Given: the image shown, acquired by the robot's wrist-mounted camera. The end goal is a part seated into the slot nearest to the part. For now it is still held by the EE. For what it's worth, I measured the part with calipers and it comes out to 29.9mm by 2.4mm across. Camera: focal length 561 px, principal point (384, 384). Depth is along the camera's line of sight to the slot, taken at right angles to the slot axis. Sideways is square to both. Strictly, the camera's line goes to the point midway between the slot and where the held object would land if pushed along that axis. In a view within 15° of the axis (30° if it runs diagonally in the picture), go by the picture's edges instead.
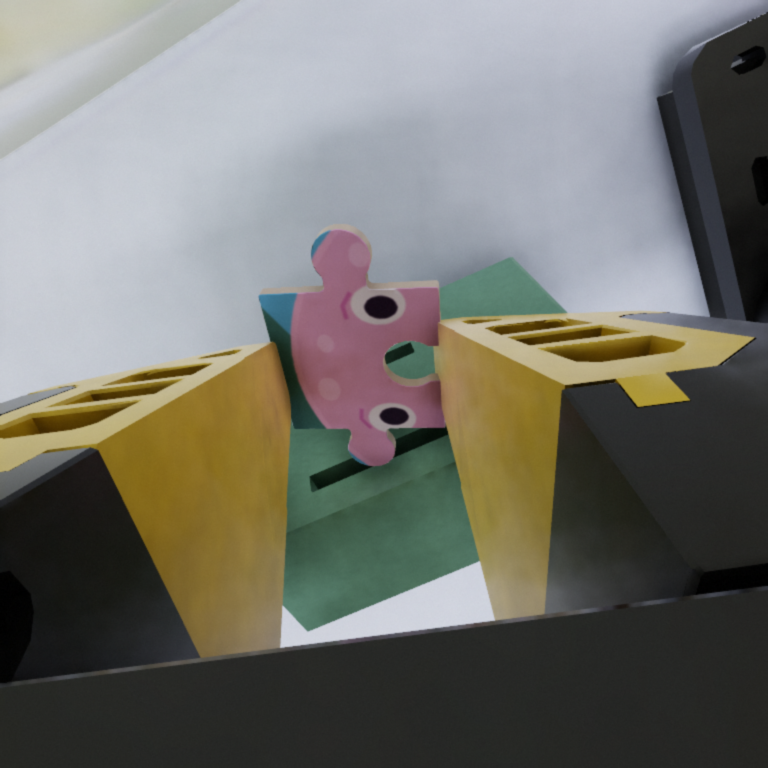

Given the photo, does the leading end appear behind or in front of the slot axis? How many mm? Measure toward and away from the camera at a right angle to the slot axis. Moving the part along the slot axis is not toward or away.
4.1 mm in front

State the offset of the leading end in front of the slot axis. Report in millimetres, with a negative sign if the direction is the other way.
4.1

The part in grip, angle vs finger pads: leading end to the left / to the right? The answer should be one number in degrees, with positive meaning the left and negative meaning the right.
0

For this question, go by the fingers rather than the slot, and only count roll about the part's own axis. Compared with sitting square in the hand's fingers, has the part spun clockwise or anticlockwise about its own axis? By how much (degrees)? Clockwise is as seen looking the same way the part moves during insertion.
10° clockwise

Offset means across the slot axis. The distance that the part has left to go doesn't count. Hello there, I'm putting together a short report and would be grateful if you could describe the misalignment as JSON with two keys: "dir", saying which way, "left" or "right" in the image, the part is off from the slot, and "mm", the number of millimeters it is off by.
{"dir": "left", "mm": 1.6}

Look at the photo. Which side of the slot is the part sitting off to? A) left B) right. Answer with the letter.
A

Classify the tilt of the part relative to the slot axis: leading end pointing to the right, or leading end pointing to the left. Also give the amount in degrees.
14° left

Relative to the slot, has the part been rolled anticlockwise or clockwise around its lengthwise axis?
Clockwise

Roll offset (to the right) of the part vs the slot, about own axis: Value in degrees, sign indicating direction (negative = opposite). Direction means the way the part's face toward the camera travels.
-17

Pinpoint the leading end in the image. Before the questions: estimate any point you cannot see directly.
(374, 462)

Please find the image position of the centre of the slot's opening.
(379, 455)

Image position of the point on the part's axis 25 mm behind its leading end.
(358, 364)

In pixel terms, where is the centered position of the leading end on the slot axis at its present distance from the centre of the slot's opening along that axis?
(374, 447)

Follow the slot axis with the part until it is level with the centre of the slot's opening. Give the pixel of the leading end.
(378, 470)
